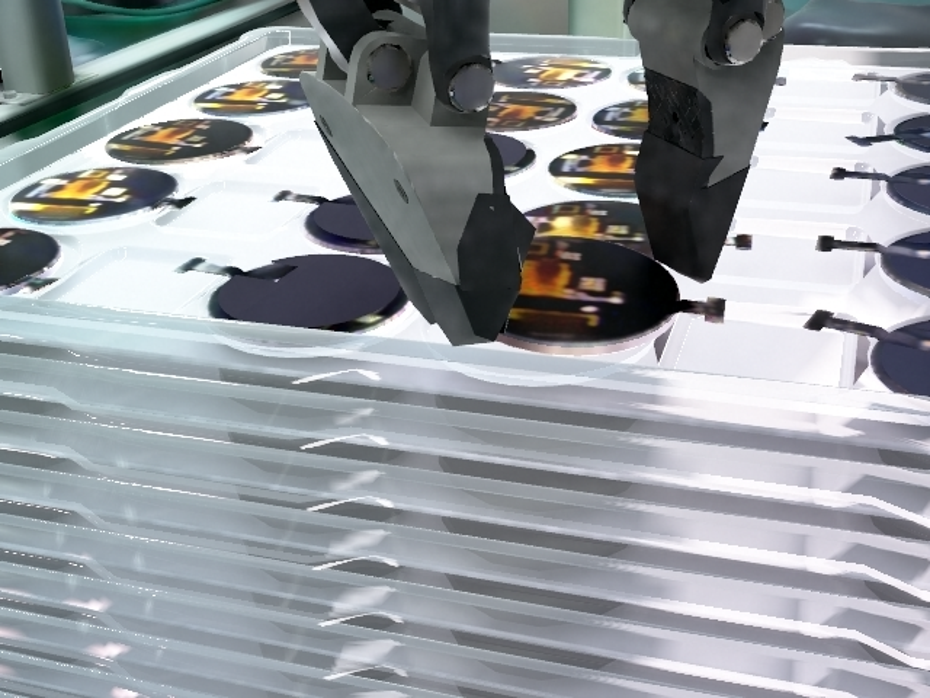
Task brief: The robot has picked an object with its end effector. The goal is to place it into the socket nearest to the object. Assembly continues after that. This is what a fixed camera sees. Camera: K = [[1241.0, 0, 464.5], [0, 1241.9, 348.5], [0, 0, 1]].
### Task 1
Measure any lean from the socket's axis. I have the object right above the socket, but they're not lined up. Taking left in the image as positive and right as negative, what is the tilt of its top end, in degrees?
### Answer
-3°
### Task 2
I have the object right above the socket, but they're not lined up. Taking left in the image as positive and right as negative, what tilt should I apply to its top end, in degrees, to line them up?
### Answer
3°
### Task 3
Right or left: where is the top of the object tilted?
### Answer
right
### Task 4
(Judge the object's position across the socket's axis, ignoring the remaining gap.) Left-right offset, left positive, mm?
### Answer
-5.3 mm
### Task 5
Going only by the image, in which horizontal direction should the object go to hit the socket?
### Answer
Leftward
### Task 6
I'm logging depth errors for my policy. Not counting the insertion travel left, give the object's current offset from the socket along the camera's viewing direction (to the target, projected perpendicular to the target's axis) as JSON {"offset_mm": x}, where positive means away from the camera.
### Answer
{"offset_mm": -4.1}
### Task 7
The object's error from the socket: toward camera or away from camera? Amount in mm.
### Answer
Toward camera, 4.1 mm.
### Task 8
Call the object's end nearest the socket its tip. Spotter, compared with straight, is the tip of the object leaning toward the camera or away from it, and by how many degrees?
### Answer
Away from the camera, 5°
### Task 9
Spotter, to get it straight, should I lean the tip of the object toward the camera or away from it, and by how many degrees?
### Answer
Toward the camera, 5°
